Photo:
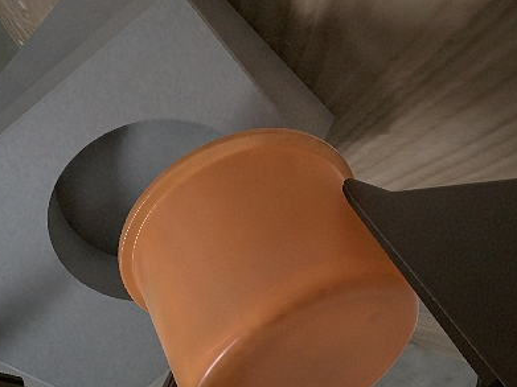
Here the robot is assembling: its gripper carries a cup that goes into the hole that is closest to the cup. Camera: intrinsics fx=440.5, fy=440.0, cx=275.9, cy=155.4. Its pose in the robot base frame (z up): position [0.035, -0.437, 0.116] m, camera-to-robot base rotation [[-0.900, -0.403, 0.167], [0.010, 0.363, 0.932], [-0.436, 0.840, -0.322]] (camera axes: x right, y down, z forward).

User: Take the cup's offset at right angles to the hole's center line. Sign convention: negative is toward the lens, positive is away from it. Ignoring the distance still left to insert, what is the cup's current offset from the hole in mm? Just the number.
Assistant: -5.9
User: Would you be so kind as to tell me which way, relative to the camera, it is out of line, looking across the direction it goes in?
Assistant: Toward the camera
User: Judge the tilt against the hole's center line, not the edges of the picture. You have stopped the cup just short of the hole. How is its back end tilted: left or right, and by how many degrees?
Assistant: Right, 2°
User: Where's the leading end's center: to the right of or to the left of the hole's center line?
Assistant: Right
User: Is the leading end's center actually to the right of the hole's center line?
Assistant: Yes
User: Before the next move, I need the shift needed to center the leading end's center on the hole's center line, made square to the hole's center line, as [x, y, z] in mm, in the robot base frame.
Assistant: [10.6, 2.7, 17.6]
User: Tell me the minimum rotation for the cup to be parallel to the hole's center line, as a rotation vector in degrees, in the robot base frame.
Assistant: [6, 1, 8]
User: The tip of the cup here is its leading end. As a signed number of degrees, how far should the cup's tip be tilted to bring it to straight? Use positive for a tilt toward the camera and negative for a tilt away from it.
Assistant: -10°
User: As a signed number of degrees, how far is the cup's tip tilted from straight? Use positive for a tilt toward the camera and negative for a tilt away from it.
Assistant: +10°
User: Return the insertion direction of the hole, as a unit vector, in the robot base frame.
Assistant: [0.60, 0.65, -0.46]
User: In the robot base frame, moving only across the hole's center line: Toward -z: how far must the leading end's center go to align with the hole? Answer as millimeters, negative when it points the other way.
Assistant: -17.6
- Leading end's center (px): (247,234)
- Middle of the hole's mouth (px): (164,217)
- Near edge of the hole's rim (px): (126,124)
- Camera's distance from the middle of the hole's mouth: 14.3 cm
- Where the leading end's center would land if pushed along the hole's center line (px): (219,180)
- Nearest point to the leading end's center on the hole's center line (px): (178,281)
